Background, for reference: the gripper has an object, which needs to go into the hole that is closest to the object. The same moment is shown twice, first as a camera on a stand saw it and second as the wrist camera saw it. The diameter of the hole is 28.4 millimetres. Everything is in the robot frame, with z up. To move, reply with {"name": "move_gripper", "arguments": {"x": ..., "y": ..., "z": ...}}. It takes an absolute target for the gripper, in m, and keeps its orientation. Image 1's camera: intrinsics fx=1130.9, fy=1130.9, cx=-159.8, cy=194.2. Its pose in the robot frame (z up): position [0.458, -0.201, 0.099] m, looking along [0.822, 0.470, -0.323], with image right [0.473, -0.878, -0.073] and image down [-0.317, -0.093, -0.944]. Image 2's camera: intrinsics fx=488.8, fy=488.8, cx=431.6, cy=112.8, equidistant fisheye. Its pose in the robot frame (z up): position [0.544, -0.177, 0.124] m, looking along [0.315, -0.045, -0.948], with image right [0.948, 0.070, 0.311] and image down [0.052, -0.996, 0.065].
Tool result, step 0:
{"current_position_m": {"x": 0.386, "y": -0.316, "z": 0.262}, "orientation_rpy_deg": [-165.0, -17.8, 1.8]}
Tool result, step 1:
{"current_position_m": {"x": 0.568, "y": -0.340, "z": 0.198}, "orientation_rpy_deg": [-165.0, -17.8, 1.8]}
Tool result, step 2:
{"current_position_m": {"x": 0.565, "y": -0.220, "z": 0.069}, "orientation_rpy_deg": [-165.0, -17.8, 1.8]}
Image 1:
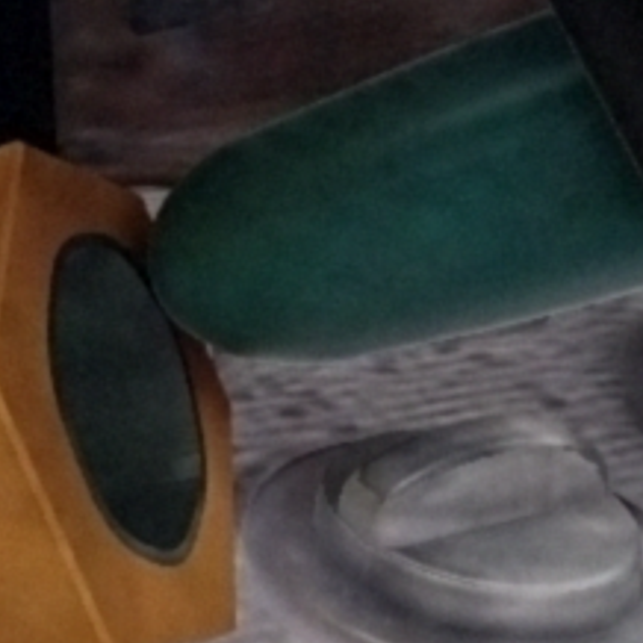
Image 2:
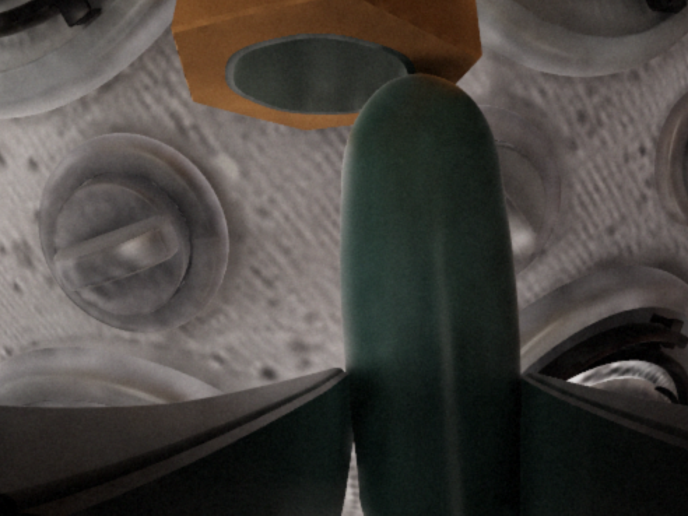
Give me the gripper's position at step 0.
{"x": 0.386, "y": -0.316, "z": 0.262}
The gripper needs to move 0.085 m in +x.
{"name": "move_gripper", "arguments": {"x": 0.650, "y": -0.220, "z": 0.069}}
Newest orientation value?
[-165.0, -17.8, 1.8]
